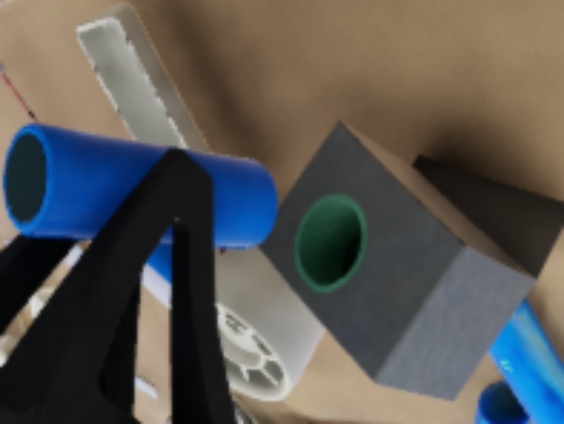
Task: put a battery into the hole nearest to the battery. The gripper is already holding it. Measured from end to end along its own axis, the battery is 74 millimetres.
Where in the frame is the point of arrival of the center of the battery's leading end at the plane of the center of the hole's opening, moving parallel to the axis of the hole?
(311, 232)

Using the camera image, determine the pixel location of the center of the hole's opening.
(329, 242)

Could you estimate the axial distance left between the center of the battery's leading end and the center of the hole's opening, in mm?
26.7 mm

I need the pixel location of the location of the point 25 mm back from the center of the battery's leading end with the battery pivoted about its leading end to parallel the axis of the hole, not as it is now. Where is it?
(187, 173)

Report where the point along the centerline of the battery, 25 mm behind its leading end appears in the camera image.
(183, 197)

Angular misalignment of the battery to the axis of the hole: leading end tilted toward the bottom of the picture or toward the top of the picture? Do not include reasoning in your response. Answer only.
up

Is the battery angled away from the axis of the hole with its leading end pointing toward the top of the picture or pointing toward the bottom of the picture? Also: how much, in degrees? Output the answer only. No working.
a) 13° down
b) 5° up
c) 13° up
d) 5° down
c

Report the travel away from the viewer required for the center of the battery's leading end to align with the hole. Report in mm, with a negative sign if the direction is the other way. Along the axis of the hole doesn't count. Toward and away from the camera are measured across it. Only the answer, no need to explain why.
-7.9

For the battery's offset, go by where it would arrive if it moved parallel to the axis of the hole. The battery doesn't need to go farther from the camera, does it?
No, it doesn't.

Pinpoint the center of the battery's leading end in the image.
(251, 204)
